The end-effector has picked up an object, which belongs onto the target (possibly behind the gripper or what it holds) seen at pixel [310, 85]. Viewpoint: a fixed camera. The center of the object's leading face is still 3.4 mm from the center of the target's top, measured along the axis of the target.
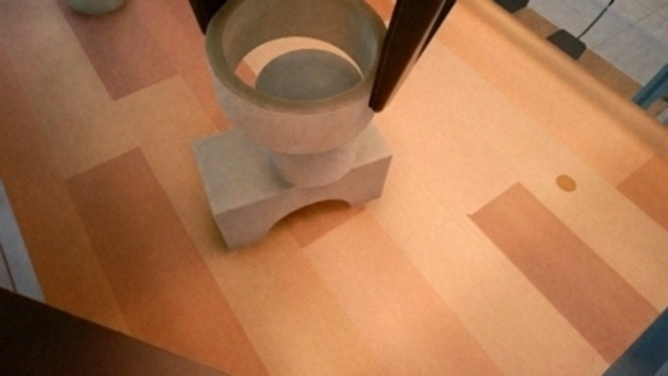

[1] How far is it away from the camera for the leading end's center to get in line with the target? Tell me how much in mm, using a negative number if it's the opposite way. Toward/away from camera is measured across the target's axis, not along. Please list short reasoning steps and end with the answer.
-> Leading end at (299, 85), target at (310, 85)
Gap along the axis ≈ 3.4 mm
Pushed straight on, it lands at (300, 95)
Its miss has a component of 10.1 px closer to the camera
Scale that way ≈ 2.84 px/mm
Offset = 10.1 / 2.84 = 3.6 mm
Answer: 3.6
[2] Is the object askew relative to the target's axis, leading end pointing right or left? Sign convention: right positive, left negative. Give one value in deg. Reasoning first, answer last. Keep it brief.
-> Leading end at (299, 85)
10 mm back along its center line: (300, 56)
If it were straight, that would be at (298, 53)
The difference has a component of 1.8 px right
At about 4.41 px/mm, that's 1.8 / 4.41 = 0.4 mm
Its back end leans asin(0.4 / 10) = 2° that way, so its leading end points left
Answer: -2
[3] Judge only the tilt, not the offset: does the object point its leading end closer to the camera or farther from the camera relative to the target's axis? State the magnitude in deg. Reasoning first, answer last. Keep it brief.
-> If it were straight, the object would be seen about 45° from end-on
It's seen about 41° from end-on
Its back end leans 45 - 41 = 4° closer to the camera, so its leading end points farther from the camera
Answer: 4 degrees farther
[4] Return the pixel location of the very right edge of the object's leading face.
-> (379, 87)
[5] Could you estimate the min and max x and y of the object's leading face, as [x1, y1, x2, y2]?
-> [217, 27, 379, 155]
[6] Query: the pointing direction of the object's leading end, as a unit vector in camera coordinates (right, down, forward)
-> [-0.09, 0.44, 0.89]
